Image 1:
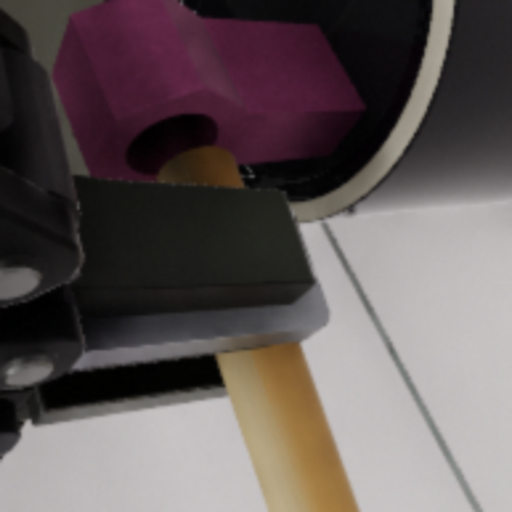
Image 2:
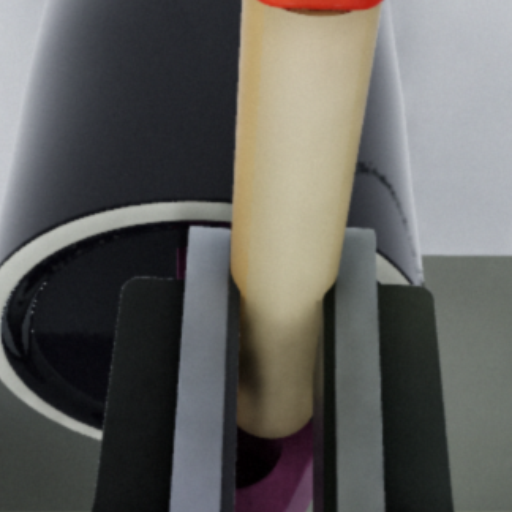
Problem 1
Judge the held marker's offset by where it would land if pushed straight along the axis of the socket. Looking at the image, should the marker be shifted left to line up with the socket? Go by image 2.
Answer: Yes
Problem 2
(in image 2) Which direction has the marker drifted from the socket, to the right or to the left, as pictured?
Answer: It has drifted to the right.
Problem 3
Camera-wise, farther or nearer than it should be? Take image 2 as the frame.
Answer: Farther
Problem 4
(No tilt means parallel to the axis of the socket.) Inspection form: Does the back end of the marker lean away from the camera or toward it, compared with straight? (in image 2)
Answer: The back end leans 5.4° toward the camera.
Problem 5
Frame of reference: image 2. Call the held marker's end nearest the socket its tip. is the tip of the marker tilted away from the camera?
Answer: yes
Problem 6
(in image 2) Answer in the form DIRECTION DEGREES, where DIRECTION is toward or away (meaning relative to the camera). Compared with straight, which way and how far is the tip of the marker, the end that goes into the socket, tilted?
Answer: away 5.4
